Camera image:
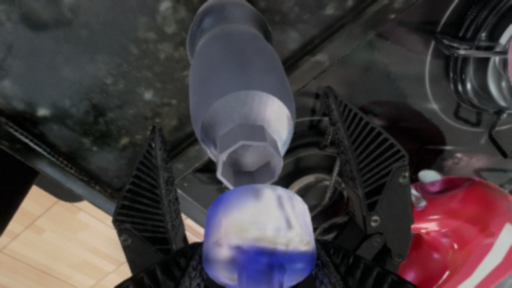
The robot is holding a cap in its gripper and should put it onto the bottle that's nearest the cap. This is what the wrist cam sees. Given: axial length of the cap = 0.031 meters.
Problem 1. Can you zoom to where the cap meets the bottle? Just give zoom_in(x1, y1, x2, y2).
zoom_in(140, 58, 370, 288)
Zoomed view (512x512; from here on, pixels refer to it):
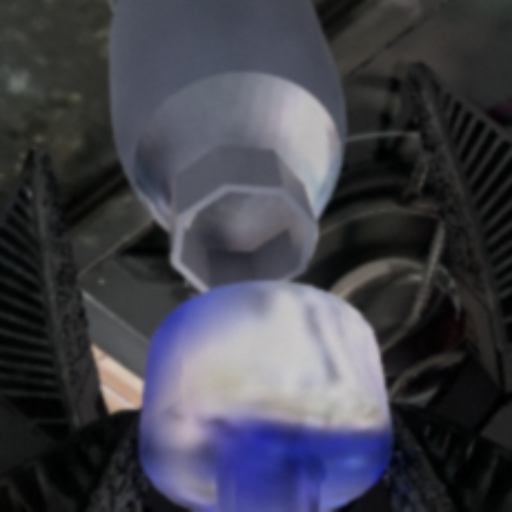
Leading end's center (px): (262, 357)
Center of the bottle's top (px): (244, 244)
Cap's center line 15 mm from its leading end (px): (266, 461)
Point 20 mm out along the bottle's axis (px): (259, 329)
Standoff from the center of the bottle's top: 29.6 mm
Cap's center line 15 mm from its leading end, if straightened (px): (279, 452)
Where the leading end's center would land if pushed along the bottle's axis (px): (239, 225)
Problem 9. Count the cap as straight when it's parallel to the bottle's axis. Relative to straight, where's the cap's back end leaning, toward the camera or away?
It's leaning away from the camera.
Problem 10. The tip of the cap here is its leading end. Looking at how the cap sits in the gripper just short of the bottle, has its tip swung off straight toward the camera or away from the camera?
Its tip has swung 5° toward the camera.
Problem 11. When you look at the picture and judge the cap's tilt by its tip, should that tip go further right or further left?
The tip should go further left.
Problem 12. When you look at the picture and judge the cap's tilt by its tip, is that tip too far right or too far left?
The tip is too far right.
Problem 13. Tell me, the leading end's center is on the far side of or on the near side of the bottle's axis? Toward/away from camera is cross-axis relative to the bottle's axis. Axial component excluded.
Near side
